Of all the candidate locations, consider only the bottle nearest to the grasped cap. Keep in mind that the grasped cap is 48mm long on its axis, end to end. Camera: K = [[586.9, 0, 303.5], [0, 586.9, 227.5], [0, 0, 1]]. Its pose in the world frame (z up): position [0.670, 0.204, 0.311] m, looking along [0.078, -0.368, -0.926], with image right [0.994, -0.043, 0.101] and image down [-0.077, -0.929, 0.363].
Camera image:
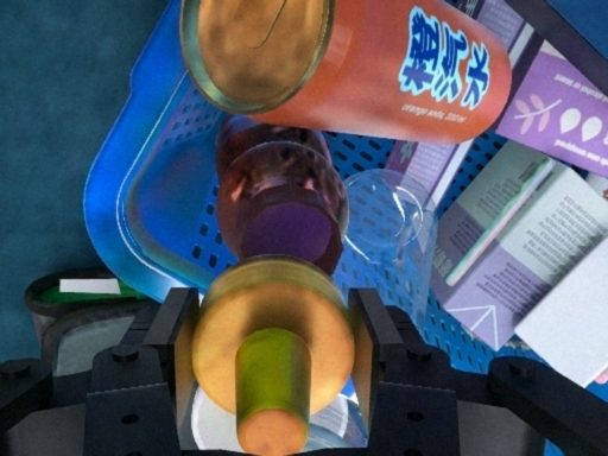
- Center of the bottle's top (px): (289, 248)
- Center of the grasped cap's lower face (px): (273, 320)
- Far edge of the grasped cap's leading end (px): (283, 381)
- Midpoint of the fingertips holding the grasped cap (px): (273, 329)
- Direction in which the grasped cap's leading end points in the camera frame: [-0.05, -0.34, 0.94]
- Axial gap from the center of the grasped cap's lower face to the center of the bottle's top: 35 mm
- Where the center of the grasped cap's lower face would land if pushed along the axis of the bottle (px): (268, 266)
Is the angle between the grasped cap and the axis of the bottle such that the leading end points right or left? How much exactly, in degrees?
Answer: Right, 3 degrees
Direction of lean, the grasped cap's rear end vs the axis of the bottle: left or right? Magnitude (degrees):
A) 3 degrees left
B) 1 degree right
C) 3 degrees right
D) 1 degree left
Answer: A
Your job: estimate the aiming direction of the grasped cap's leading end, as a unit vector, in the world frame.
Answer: [0.05, -0.03, -1.00]
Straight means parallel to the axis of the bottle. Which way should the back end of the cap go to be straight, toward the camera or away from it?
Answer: Away from the camera, by 2°.
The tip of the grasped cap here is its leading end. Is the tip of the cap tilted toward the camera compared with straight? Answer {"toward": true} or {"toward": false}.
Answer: {"toward": false}
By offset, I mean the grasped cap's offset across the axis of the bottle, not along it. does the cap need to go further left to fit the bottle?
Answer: no
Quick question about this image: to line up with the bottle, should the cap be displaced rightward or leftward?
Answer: It should be displaced rightward.
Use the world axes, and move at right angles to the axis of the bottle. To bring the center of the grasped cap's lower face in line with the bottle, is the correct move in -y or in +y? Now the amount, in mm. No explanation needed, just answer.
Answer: +y, 6 mm
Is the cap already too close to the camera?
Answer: No
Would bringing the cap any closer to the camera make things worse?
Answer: No
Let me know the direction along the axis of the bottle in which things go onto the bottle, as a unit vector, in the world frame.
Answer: [0.00, 0.00, -1.00]
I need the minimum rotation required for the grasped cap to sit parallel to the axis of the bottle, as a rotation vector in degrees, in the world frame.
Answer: [2, 3, 0]
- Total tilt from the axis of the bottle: 3 degrees
